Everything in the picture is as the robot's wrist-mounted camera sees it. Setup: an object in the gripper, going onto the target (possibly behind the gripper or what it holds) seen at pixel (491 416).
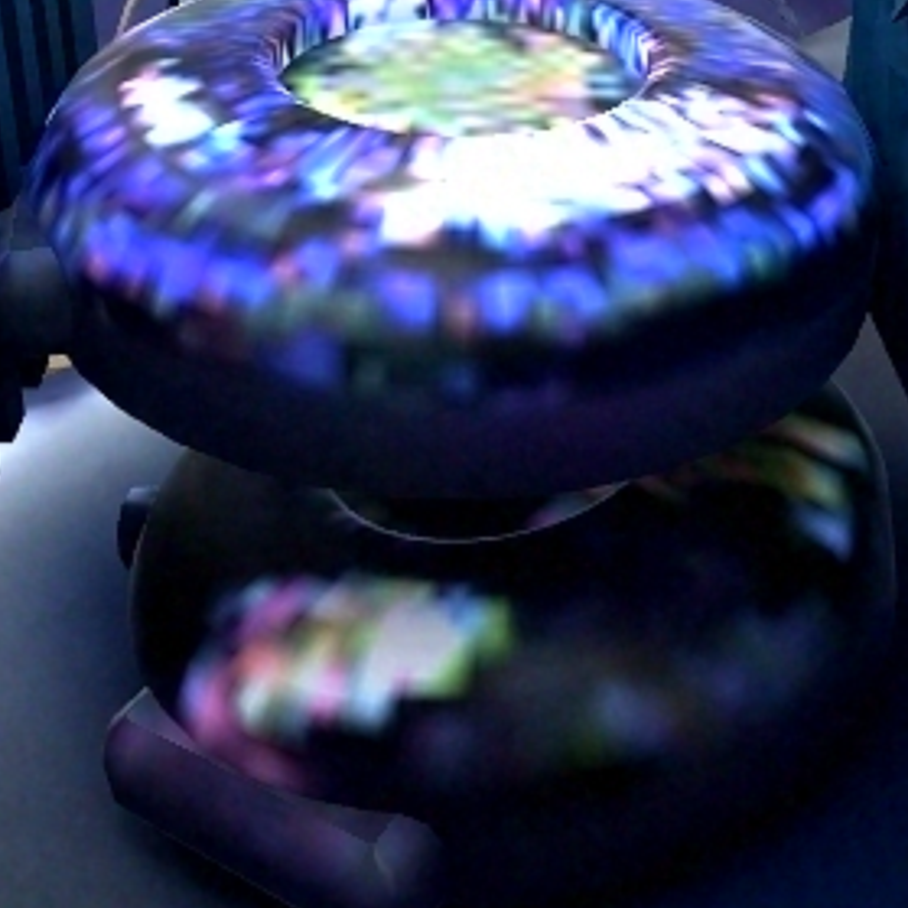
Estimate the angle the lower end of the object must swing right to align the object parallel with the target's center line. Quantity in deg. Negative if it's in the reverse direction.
10
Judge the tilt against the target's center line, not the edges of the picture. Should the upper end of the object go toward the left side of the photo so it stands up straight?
Yes
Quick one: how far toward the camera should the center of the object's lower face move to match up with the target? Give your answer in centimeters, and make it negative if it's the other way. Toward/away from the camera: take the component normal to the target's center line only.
0.0
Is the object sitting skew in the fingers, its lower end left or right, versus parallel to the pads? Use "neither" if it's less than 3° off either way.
neither
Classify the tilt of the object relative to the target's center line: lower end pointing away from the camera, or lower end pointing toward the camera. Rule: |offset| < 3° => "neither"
Away
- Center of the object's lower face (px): (459, 240)
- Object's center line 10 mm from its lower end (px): (461, 79)
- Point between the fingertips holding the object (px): (462, 49)
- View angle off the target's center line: 57°
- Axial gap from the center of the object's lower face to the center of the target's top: 1.2 cm
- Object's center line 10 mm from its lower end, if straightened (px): (429, 76)
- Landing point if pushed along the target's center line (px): (491, 420)
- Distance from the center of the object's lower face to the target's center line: 0.0 cm
